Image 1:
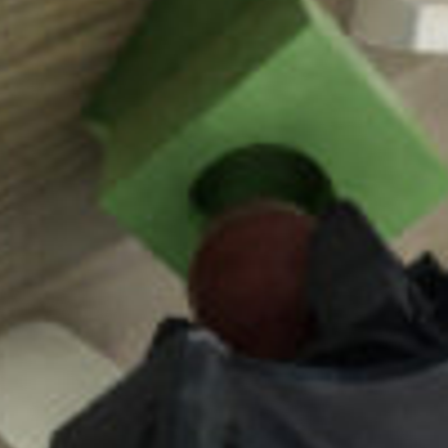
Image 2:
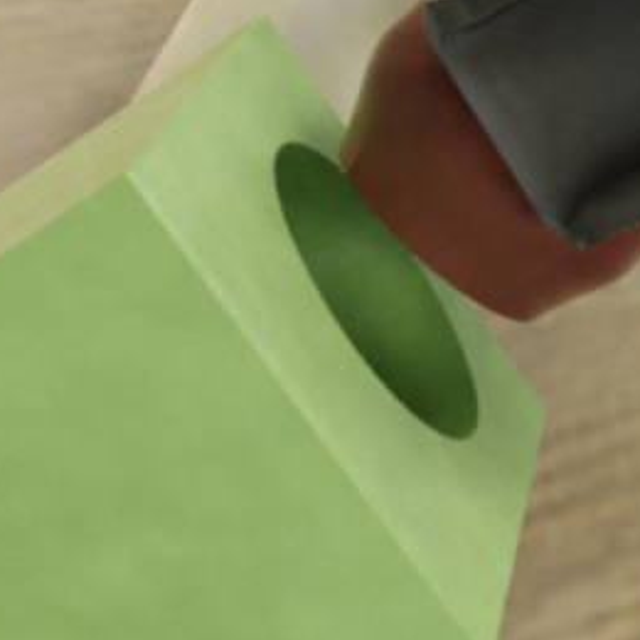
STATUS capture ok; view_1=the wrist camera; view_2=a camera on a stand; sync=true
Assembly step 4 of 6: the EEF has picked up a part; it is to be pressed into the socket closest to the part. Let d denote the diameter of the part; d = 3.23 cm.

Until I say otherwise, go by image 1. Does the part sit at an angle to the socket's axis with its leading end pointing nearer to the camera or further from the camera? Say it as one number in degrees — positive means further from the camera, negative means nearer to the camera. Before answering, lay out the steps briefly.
Leading end at x=253, y=243
30 mm back along its center line: x=289, y=352
If it were straight, that would be at x=265, y=327
The difference has a component of 32.1 px further from the camera
At about 4.57 px/mm, that's 32.1 / 4.57 = 7.0 mm
Its back end leans asin(7.0 / 30) = 13° that way, so its leading end points nearer to the camera
=> -13
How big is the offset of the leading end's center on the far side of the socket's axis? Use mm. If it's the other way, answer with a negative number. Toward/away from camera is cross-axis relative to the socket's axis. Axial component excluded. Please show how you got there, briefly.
Image 1: leading end at x=253, y=243, socket at x=261, y=212
Image 2: leading end at x=440, y=229, socket at x=379, y=290
Let g be the gap along the axis, d the offset away from image 1's camera, and s the offset to the right in image 1
s ≈ -2.7 mm
In image 1 it looks 6.1 mm out along the axis: 0.48 g + 0.88 d + 0.01 s = 6.1
In image 2 it looks 8.1 mm out along the axis: 0.96 g + 0.11 d - 0.27 s = 8.1
Solving: g = 7.3 mm, d = 3.0 mm
=> 3.0
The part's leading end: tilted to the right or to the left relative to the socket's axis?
left
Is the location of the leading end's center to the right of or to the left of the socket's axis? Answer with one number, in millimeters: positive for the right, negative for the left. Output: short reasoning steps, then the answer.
Leading end at x=253, y=243, socket at x=261, y=212
Gap along the axis ≈ 7.3 mm
Pushed straight in, it lands at x=251, y=226
Its miss has a component of 12.2 px to the left
Scale that way ≈ 4.6 px/mm
Offset = 12.2 / 4.6 = 2.7 mm
=> -2.7
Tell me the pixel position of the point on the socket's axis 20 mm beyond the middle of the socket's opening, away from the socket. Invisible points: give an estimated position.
x=269, y=261
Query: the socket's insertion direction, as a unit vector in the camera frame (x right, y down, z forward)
[-0.11, -0.34, 0.93]
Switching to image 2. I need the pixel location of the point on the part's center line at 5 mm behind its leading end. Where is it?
x=474, y=192
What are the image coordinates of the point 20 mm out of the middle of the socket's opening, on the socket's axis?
x=553, y=179
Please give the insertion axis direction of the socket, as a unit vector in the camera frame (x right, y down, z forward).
[-0.82, 0.49, 0.30]
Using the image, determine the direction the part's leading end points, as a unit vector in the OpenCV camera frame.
[-0.65, 0.69, 0.33]
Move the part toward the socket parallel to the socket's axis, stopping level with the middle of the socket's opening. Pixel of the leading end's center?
x=379, y=269
